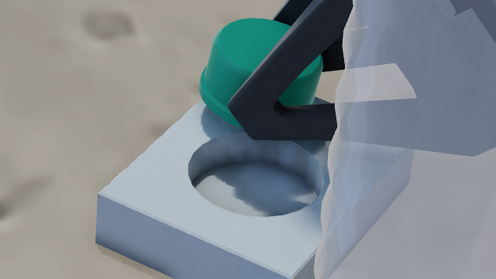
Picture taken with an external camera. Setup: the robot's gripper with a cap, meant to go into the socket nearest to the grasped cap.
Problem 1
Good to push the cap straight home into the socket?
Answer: Not yet. Swing the cap's upper end 7.6° left, pivoting on its leading end. Move the cap 0.26 cm right and 2.81 cm towards the camera. Then guide it straight in.

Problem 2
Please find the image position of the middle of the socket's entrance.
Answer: [256, 173]

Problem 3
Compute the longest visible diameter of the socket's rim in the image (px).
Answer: 137 px

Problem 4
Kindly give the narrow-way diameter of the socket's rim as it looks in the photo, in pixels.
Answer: 84 px

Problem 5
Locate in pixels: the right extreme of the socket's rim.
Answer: [324, 180]

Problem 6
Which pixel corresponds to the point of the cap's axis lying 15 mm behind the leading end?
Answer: [267, 58]

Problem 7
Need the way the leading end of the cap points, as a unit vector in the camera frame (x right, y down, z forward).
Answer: [-0.22, 0.78, 0.59]

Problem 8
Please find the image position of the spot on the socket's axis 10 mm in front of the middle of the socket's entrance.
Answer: [259, 147]

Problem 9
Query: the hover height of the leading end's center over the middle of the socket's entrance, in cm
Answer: 0.84 cm

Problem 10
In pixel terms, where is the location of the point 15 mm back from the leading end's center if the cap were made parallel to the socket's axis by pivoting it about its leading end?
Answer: [260, 57]

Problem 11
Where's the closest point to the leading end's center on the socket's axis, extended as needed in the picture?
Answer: [258, 151]

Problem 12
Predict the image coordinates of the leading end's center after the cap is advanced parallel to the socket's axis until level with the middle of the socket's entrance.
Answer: [253, 118]
